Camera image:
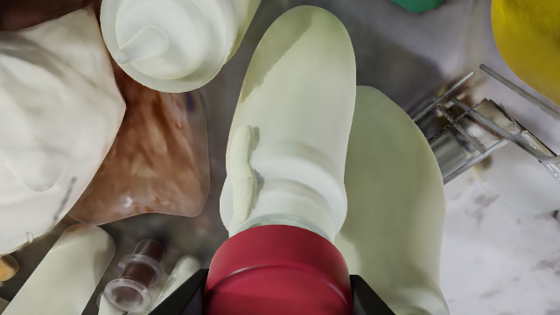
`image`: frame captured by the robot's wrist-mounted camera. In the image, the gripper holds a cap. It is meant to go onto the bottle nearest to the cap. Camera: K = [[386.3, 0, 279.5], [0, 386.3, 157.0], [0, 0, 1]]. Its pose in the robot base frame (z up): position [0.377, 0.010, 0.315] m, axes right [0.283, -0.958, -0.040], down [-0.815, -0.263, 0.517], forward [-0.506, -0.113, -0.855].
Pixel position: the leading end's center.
(278, 278)
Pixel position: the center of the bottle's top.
(278, 255)
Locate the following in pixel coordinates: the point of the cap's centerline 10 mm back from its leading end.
(277, 308)
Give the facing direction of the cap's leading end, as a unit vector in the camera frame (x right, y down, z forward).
[0.04, -0.49, 0.87]
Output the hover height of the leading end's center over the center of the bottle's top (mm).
12.1 mm
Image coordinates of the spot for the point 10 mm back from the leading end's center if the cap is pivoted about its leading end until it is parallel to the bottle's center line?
(277, 309)
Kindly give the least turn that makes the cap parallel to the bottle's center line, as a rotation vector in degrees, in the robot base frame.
[0, -2, 0]
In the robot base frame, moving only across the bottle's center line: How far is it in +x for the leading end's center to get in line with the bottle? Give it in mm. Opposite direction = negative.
-3.6
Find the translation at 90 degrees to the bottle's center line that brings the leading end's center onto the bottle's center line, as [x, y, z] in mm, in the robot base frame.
[-3.6, -0.4, 0.0]
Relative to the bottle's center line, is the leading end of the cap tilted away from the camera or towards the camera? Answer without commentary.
away
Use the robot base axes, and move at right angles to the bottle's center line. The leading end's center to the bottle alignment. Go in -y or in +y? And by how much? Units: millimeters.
-y, 0.4 mm
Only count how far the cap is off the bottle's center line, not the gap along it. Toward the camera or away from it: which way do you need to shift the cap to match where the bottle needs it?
Away
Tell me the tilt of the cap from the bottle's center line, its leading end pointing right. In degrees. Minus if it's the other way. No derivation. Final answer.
0
